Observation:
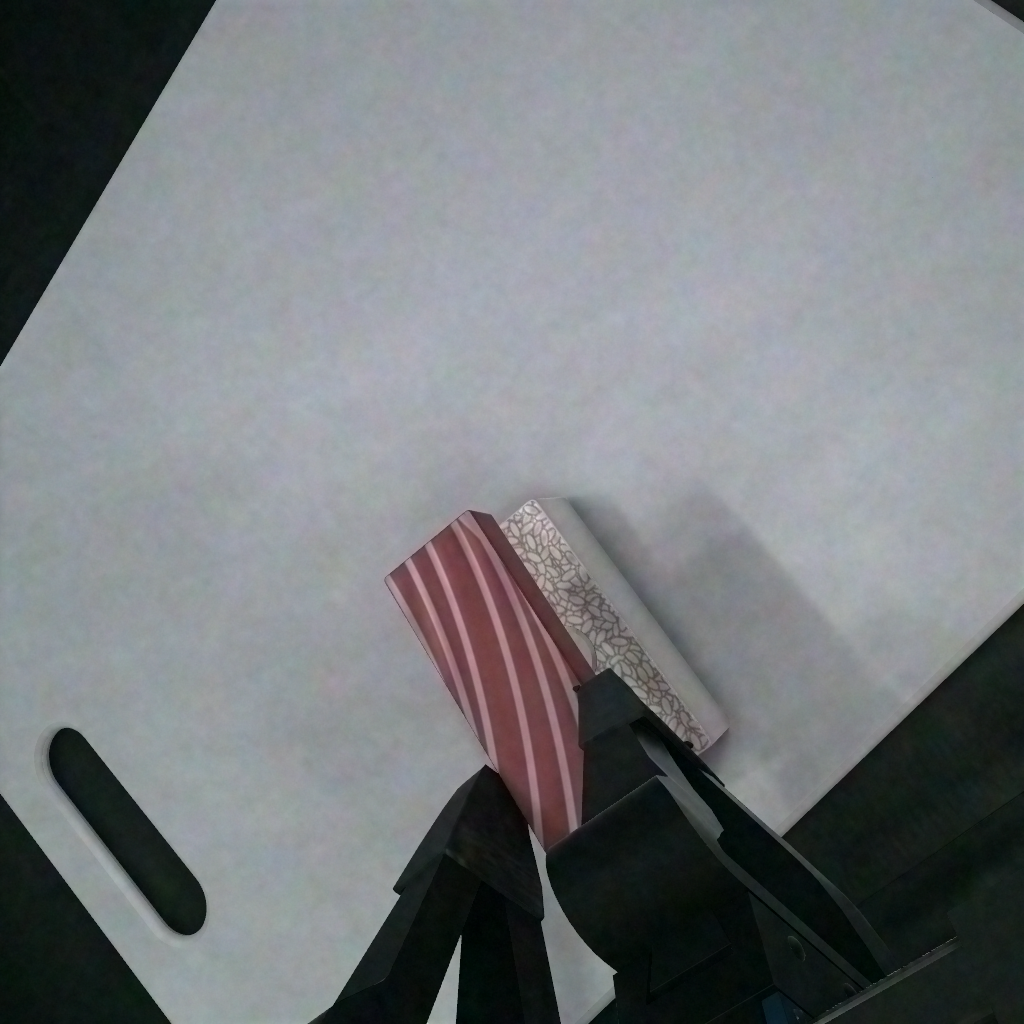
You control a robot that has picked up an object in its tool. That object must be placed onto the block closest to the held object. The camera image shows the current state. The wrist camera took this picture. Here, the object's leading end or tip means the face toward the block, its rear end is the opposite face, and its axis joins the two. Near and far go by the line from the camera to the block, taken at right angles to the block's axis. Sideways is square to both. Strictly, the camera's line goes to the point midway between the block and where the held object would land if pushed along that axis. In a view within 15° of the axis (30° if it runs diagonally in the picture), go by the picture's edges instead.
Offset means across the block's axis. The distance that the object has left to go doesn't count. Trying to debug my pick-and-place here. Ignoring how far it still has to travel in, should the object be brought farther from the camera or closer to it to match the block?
Farther

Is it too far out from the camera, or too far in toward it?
Too far in toward the camera, 9 mm.

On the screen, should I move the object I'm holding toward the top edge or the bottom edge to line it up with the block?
top

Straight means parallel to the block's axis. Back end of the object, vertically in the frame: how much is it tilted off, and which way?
9°, up

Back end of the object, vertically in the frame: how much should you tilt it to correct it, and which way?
9°, down

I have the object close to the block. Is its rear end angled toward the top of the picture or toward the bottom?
Top
